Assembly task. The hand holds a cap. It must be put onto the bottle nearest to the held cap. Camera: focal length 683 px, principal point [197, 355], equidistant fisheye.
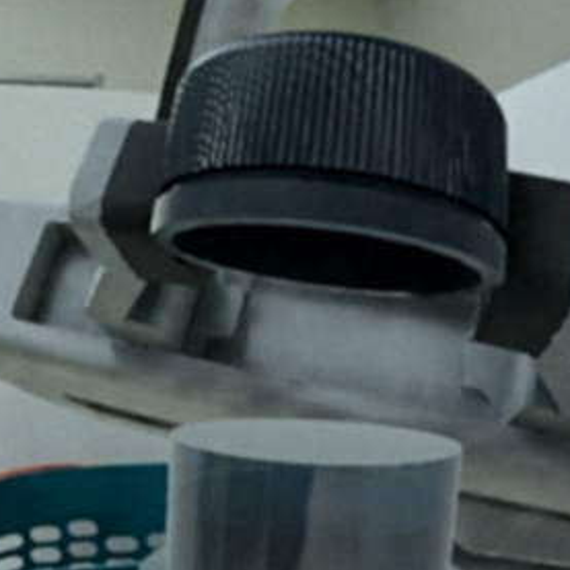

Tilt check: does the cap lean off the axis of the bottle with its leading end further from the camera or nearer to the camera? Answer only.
Nearer

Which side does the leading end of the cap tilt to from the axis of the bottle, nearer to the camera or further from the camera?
Nearer

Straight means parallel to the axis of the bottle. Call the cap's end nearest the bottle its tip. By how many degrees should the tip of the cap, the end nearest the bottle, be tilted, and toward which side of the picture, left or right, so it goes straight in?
5° to the right
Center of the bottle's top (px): [316, 437]
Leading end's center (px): [326, 265]
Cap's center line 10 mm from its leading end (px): [335, 179]
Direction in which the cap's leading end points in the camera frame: [-0.14, 0.99, -0.01]
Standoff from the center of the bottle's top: 19.2 mm
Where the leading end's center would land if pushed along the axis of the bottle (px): [318, 438]
